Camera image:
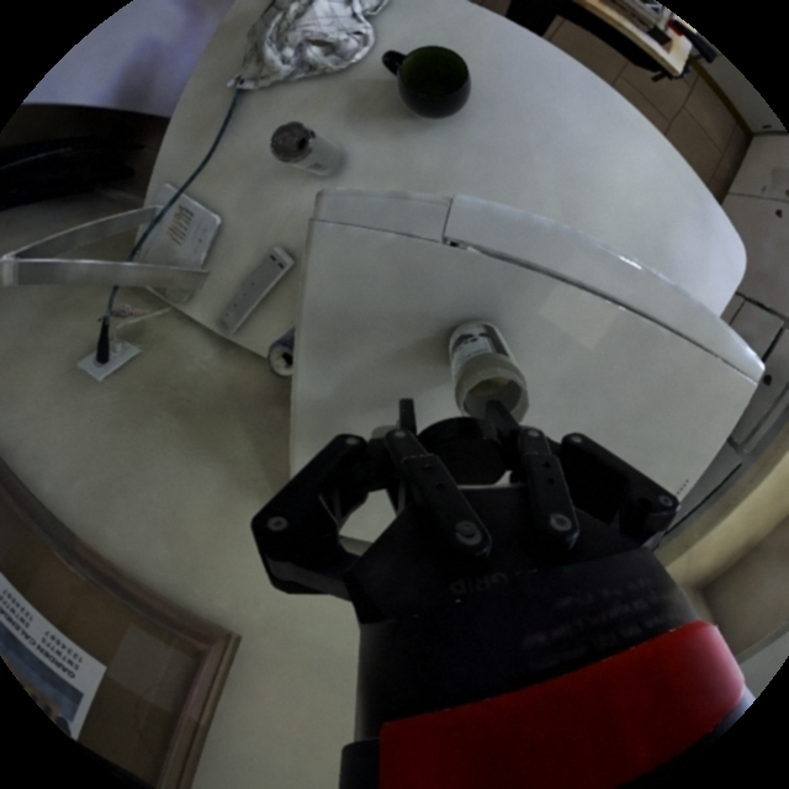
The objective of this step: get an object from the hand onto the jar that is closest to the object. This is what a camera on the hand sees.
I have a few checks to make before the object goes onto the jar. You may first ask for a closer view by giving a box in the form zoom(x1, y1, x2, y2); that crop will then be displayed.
zoom(270, 290, 540, 560)
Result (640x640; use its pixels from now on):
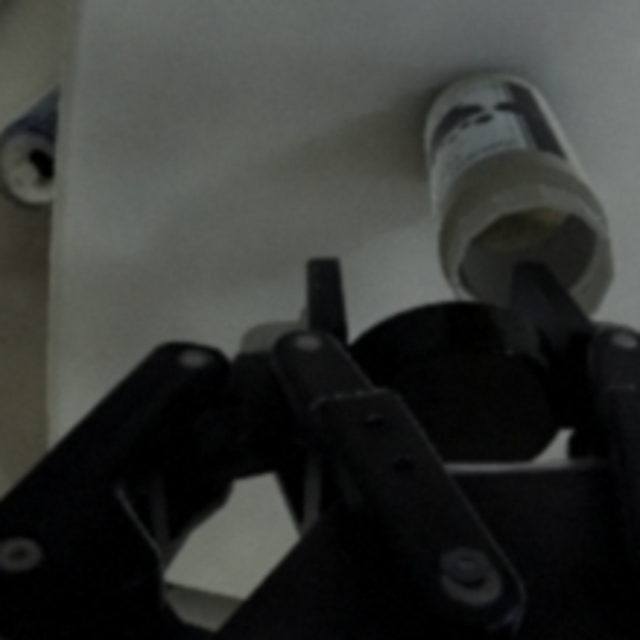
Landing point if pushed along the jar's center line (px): [436, 293]
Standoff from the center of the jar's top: 31.6 mm
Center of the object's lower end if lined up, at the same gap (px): [557, 364]

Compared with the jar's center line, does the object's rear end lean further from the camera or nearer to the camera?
Further

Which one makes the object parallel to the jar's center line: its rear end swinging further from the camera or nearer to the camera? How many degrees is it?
10° nearer
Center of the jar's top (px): [533, 276]

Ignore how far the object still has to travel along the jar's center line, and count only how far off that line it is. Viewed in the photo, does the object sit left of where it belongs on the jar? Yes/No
Yes
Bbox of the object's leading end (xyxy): [330, 299, 554, 450]
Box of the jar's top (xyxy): [450, 201, 613, 343]
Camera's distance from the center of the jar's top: 17.8 cm
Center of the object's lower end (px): [444, 383]

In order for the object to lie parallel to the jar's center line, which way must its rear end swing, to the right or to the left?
Left
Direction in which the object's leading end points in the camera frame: [0.01, -0.63, 0.78]
